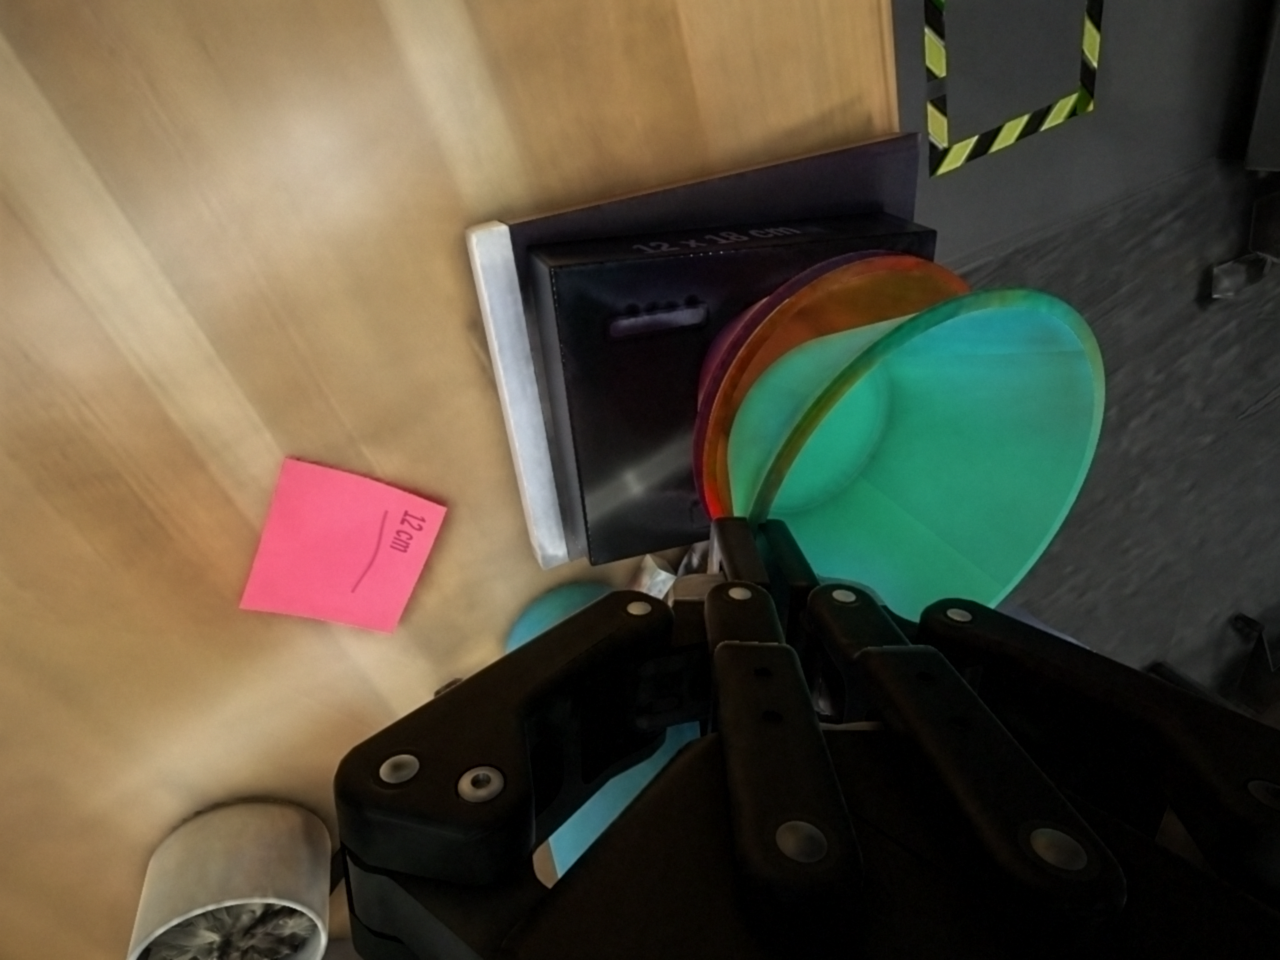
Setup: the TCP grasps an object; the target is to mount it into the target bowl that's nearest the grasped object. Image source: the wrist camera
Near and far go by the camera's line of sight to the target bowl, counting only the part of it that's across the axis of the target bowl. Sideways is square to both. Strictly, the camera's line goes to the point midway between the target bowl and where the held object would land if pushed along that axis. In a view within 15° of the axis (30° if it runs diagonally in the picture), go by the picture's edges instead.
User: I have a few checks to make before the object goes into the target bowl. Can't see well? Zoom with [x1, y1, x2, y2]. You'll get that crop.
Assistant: [280, 120, 960, 800]
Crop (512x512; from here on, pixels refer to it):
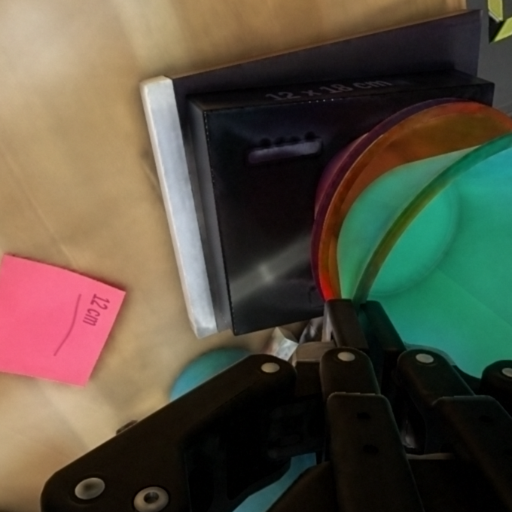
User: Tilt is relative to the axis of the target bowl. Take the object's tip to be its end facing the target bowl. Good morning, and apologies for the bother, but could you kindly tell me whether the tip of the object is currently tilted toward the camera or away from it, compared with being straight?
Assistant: Toward
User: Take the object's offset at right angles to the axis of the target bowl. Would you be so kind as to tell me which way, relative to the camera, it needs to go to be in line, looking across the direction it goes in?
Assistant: Away from the camera
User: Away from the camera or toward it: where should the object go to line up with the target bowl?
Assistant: Away from it
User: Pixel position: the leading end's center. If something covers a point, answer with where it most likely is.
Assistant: [397, 231]
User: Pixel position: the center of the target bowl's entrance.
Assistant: [436, 236]
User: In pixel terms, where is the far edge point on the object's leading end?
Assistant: [438, 256]
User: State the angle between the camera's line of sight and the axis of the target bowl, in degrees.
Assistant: 46
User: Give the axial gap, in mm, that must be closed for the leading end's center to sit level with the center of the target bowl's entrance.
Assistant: 4 mm
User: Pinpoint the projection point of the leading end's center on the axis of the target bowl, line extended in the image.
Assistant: [441, 239]
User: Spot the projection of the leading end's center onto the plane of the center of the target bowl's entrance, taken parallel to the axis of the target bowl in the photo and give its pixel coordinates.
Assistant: [392, 228]
